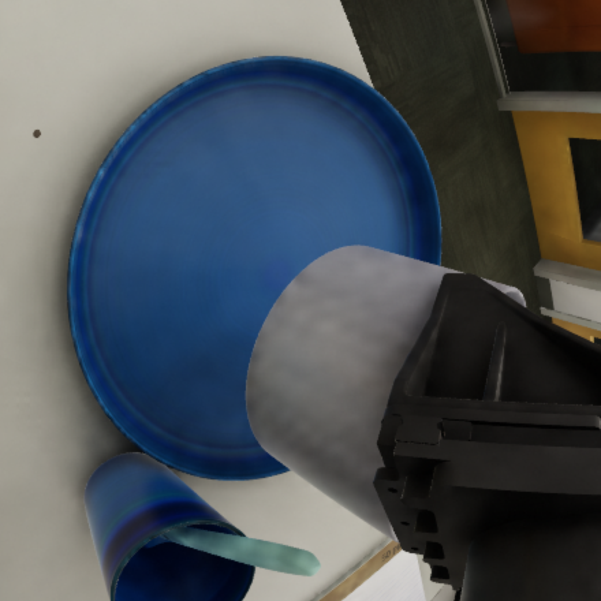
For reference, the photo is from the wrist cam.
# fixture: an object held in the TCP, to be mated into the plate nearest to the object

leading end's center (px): (325, 353)
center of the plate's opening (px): (293, 282)
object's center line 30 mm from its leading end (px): (374, 376)
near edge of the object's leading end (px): (256, 331)
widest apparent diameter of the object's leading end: 217 px
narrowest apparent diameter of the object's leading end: 122 px
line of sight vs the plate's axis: 35.7°
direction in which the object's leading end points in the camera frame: [-0.83, -0.32, 0.46]
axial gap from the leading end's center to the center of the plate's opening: 38.3 mm
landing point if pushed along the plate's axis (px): (284, 332)
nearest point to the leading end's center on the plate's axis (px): (336, 297)
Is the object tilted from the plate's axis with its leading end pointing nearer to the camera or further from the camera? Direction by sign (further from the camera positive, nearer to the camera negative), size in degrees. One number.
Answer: -14.7
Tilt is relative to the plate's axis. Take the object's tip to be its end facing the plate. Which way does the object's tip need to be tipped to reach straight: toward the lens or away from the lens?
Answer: Away from the lens, by 14.7°.
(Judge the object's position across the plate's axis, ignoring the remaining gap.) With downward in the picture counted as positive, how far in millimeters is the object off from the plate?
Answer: +27.8 mm
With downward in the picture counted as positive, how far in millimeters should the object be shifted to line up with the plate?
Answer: -27.8 mm
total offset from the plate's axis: 28.9 mm
